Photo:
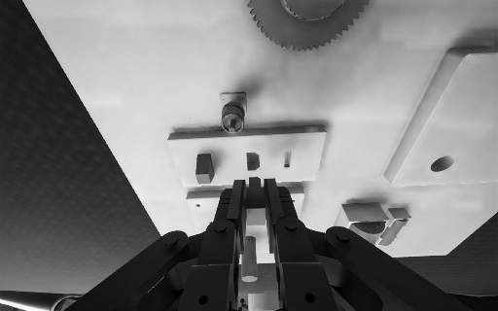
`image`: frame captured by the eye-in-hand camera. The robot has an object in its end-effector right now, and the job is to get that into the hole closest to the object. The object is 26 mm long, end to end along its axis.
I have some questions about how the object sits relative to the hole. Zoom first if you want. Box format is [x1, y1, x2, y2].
[190, 130, 310, 250]
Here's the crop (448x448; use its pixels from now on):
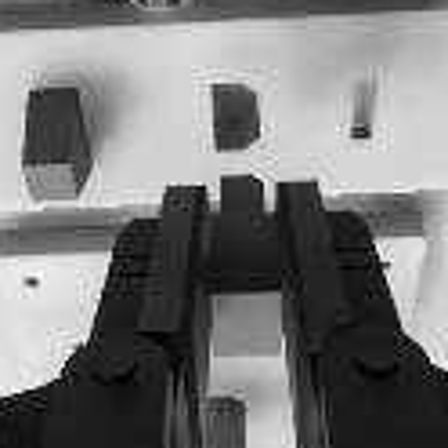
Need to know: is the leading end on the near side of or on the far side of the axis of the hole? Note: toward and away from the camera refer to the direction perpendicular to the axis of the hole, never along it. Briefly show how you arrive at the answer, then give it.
Leading end at [242, 202], hole at [236, 118]
Gap along the axis ≈ 20.8 mm
Pushed straight in, it lands at [238, 131]
Its miss has a component of 13.6 px to the far side
Scale that way ≈ 3.56 px/mm
Offset = 13.6 / 3.56 = 3.8 mm
=> far side
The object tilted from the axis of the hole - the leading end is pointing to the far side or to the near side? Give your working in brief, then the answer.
If it were straight, the object would be seen about 46° from end-on
It's seen about 52° from end-on
Its rear end leans 52 - 46 = 6° to the far side, so its leading end points to the near side
=> near side
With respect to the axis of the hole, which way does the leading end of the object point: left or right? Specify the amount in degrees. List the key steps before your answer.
Leading end at [242, 202]
20 mm back along its center line: [245, 294]
If it were straight, that would be at [248, 287]
The difference has a component of 3.0 px left
At about 5.74 px/mm, that's 3.0 / 5.74 = 0.5 mm
Its rear end leans asin(0.5 / 20) = 1° that way, so its leading end points right
=> right, 1°
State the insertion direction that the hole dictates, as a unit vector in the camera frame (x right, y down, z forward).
[-0.02, -0.62, 0.79]
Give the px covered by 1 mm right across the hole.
4.7
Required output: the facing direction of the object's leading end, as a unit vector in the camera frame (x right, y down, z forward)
[0.00, -0.70, 0.72]
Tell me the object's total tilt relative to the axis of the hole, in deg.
6°
